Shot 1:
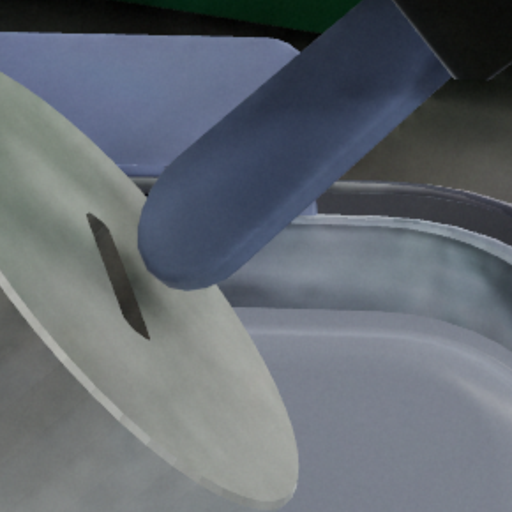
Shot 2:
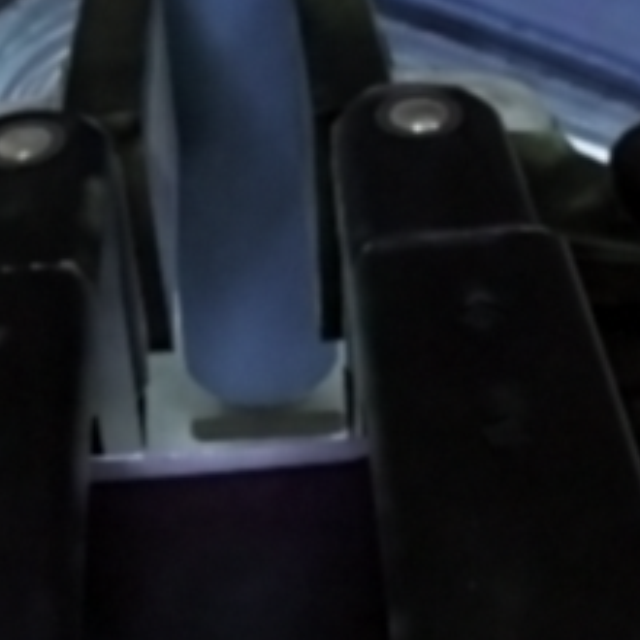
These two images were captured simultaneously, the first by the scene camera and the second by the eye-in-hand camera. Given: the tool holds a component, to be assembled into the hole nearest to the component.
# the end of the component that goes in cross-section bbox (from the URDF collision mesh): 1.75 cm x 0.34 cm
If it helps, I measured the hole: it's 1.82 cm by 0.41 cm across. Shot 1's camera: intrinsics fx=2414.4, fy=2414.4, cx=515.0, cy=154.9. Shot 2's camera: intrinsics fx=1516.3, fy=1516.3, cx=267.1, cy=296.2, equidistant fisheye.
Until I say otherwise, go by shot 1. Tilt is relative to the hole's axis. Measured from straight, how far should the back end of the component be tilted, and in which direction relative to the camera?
3°, toward the camera

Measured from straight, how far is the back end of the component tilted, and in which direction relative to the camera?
3°, away from the camera

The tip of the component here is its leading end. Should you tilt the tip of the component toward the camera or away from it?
away

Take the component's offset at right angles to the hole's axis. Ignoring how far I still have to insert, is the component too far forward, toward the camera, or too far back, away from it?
It's too far back.

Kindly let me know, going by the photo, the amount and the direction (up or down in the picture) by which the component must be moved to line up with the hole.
Up, 1 mm

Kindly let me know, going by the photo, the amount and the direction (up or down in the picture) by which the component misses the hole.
Down, 1 mm
